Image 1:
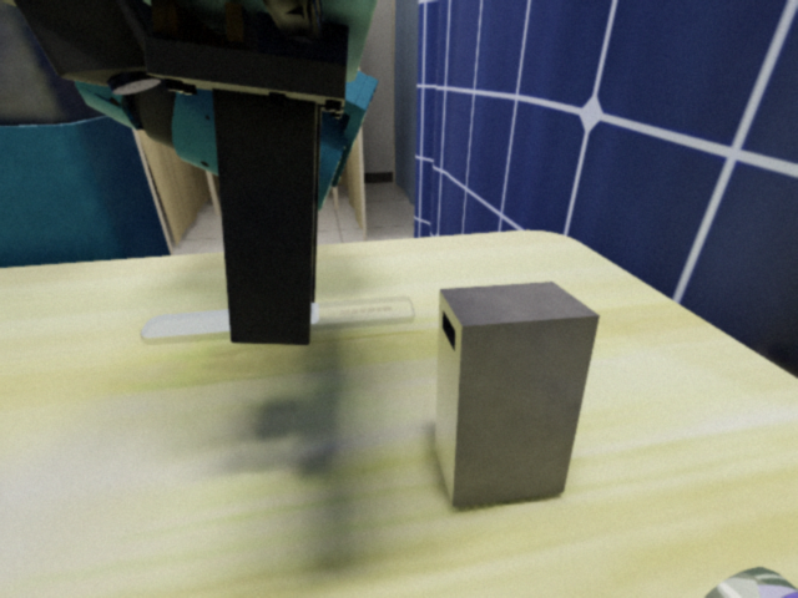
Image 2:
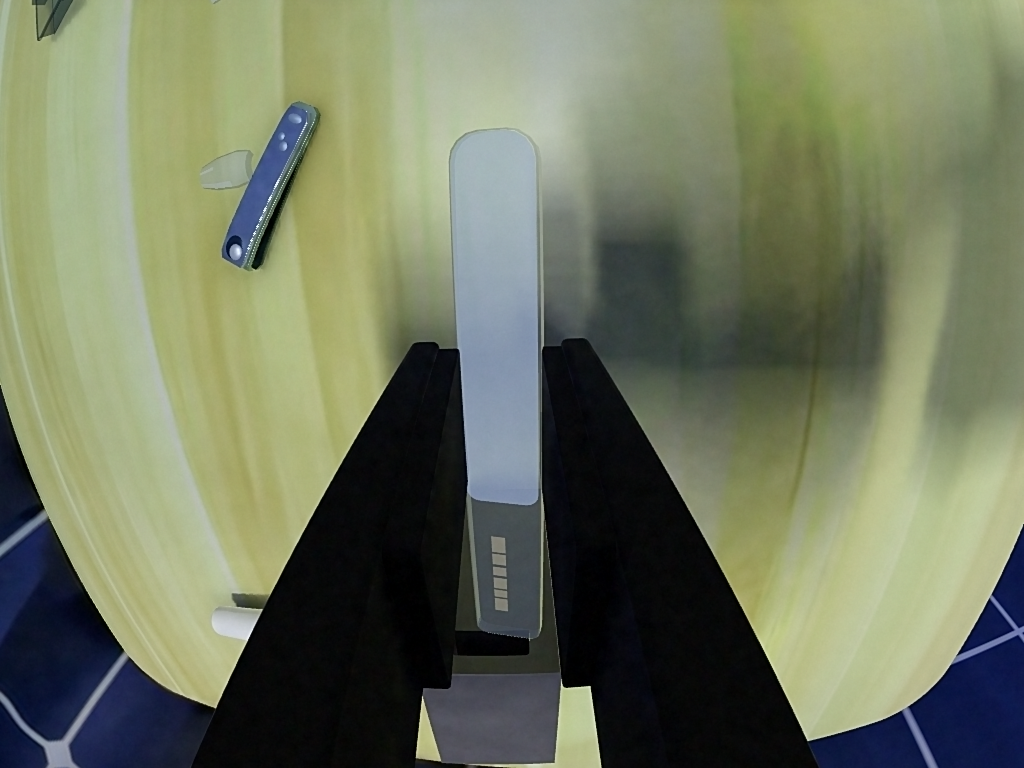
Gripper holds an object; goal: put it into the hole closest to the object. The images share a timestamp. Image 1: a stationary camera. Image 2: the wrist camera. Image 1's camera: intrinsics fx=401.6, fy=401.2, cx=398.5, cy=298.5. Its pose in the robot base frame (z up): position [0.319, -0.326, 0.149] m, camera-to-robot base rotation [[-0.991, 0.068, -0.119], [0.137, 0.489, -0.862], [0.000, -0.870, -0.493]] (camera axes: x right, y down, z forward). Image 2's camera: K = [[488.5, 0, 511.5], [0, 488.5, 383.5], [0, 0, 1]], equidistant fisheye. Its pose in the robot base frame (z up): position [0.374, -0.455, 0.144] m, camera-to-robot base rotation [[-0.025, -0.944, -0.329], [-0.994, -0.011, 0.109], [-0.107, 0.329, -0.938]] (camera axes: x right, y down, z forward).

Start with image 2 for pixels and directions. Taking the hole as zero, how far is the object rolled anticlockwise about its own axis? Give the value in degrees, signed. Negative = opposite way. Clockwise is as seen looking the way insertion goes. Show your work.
Across its leading end, its midline runs from [479, 627] to [540, 635]
Matched to the hole, that would run from [478, 631] to [540, 630]
So it's rolled about 13° clockwise
Answer: -13
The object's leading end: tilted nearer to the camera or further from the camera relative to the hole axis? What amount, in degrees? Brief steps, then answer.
Leading end at [509, 631]
50 mm back along its center line: [501, 397]
If it were straight, that would be at [500, 399]
The difference has a component of 1.5 px further from the camera
At about 2.39 px/mm, that's 1.5 / 2.39 = 0.6 mm
Its rear end leans asin(0.6 / 50) = 1° that way, so its leading end points nearer to the camera
Answer: 1 degree nearer
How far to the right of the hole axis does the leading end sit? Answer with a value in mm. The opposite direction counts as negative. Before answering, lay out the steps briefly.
Leading end at [509, 631], hole at [490, 642]
Gap along the axis ≈ 12.0 mm
Pushed straight in, it lands at [511, 666]
Its miss has a component of 18.7 px to the right
Scale that way ≈ 4.53 px/mm
Offset = 18.7 / 4.53 = 4.1 mm
Answer: 4.1
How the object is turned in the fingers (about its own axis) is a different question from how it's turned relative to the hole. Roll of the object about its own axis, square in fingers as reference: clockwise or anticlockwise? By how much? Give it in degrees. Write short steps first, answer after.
Across its leading end, its midline runs from [479, 627] to [540, 635]
Square in the fingers, that would run from [478, 632] to [540, 630]
So it's rolled about 14° clockwise
Answer: 14 degrees clockwise
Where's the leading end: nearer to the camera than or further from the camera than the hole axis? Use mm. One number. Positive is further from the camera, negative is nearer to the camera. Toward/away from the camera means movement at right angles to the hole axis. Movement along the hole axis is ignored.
-7.5
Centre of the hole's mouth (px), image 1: [448, 329]
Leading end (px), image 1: [412, 308]
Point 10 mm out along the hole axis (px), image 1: [420, 331]
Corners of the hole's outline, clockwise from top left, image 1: [442, 309], [455, 331], [454, 352], [442, 328]
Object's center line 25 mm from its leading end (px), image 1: [341, 314]
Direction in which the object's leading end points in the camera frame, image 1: [0.99, -0.08, 0.11]
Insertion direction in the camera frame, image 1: [0.99, -0.07, 0.12]
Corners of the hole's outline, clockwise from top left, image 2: [453, 630], [529, 630], [530, 655], [450, 655]
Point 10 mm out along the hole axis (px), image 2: [488, 613]
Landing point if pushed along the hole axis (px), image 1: [446, 305]
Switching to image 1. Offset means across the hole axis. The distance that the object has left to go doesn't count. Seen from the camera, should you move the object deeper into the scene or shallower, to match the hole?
Shallower
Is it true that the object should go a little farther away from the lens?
No
